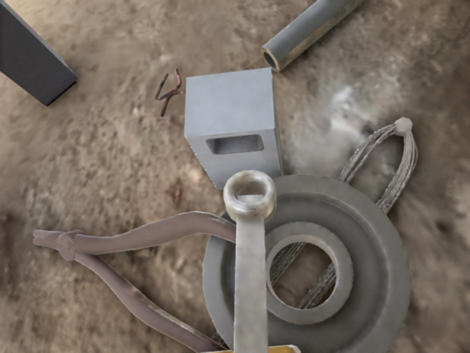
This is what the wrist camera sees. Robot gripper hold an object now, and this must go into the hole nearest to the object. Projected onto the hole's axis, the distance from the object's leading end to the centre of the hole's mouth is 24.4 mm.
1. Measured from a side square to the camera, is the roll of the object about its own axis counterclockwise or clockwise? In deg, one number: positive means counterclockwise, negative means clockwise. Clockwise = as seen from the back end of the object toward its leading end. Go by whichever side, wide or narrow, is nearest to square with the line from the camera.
2
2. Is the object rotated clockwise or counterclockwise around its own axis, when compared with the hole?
Clockwise
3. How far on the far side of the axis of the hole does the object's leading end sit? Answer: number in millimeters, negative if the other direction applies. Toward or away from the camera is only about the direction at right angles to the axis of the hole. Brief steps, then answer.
Leading end at (249, 177), hole at (235, 145)
Gap along the axis ≈ 24.4 mm
Pushed straight in, it lands at (248, 138)
Its miss has a component of 5.8 px toward the camera
Scale that way ≈ 0.77 px/mm
Offset = 5.8 / 0.77 = 7.5 mm
Answer: -7.5
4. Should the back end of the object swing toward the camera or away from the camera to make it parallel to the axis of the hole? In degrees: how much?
Away, 17°
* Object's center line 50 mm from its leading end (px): (252, 259)
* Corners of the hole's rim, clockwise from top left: (207, 139), (258, 134), (262, 150), (214, 154)
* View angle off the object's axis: 51°
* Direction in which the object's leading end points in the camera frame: [0.00, -0.78, 0.63]
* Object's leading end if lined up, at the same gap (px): (236, 182)
